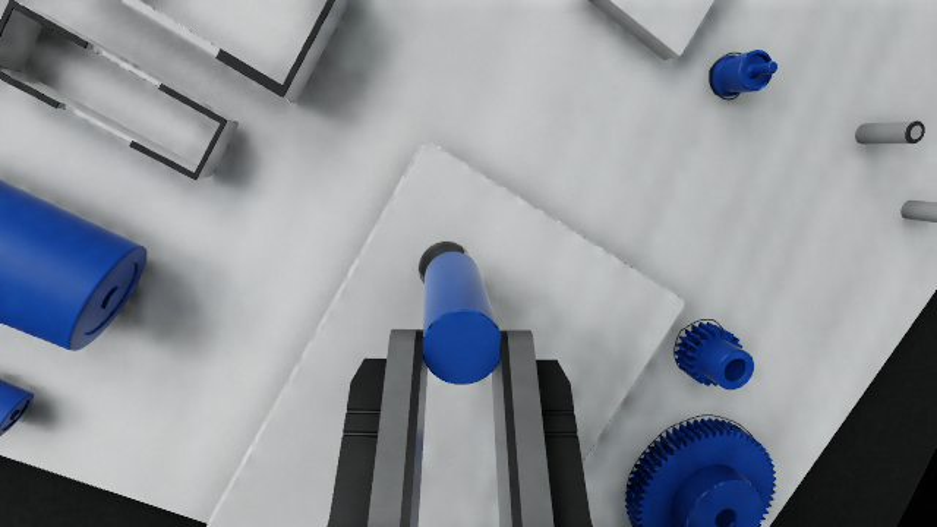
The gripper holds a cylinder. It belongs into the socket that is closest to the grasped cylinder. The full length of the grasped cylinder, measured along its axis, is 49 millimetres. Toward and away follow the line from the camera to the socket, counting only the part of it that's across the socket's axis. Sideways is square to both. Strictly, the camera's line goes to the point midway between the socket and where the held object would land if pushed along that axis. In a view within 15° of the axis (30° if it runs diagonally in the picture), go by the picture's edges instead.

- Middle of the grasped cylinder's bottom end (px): [452, 277]
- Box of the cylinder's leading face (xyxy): [425, 251, 479, 303]
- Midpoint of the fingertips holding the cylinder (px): [461, 379]
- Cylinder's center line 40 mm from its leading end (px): [460, 330]
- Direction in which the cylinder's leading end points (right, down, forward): [-0.07, -0.25, 0.96]
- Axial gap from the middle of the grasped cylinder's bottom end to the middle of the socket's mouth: 12.1 mm
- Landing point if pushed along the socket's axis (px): [446, 268]
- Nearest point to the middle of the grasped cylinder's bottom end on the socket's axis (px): [452, 277]
